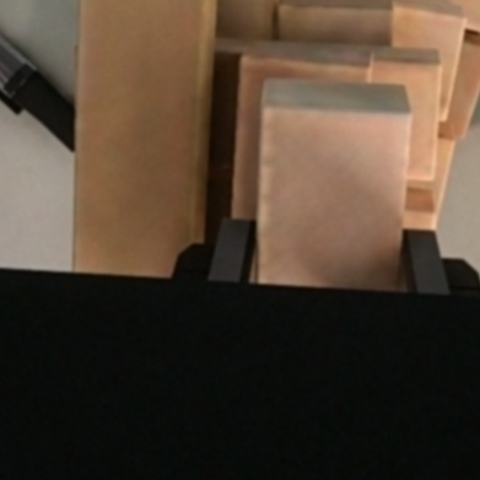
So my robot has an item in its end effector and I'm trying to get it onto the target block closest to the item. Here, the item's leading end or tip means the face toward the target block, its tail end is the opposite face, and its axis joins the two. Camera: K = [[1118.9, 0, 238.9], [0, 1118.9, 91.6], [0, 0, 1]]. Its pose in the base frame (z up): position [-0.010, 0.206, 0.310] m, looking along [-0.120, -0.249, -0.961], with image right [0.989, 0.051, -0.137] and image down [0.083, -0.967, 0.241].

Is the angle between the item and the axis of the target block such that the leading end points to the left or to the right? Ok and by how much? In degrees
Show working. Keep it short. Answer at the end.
Leading end at (324, 270)
10 mm back along its center line: (324, 297)
If it were straight, that would be at (320, 292)
The difference has a component of 4.7 px to the right
At about 5.66 px/mm, that's 4.7 / 5.66 = 0.8 mm
Its tail end leans asin(0.8 / 10) = 5° that way, so its leading end points to the left
=> 5° left
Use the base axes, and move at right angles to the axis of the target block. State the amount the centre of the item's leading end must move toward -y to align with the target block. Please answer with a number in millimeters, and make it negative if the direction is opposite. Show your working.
Move to the right ≈ -6.9 mm, along [0.99, -0.12, 0.00]
Move away from the viewer ≈ 1.1 mm, along [-0.12, -0.99, 0.00]
y: -6.9 × -0.12 + 1.1 × -0.99 = -0.3 mm
=> 0.3
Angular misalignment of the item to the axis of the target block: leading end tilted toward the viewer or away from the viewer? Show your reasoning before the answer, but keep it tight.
Leading end at (324, 270)
10 mm back along its center line: (324, 297)
If it were straight, that would be at (320, 292)
The difference has a component of 4.1 px away from the viewer
At about 5.19 px/mm, that's 4.1 / 5.19 = 0.8 mm
Its tail end leans asin(0.8 / 10) = 5° that way, so its leading end points toward the viewer
=> Toward
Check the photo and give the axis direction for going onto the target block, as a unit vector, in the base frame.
[0.00, 0.00, -1.00]
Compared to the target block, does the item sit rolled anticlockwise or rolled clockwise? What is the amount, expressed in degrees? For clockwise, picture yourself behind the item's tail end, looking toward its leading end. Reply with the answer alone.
1° anticlockwise
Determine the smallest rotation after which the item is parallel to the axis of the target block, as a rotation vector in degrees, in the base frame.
[-5, -4, 0]
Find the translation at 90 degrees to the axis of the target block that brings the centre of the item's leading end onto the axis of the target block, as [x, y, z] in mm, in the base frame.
[-6.9, -0.3, 0.0]
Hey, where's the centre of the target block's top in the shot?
(292, 247)
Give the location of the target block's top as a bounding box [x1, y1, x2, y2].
[219, 53, 373, 427]
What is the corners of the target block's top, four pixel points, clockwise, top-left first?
(237, 53), (373, 64), (343, 427), (219, 413)
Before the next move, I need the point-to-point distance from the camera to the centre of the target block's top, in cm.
22.2 cm
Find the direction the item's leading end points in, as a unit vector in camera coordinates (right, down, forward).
[0.07, -0.33, 0.94]
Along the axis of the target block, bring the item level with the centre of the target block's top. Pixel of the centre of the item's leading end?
(327, 249)
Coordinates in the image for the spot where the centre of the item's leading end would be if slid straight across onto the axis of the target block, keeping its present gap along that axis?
(287, 268)
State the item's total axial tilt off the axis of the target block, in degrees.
7
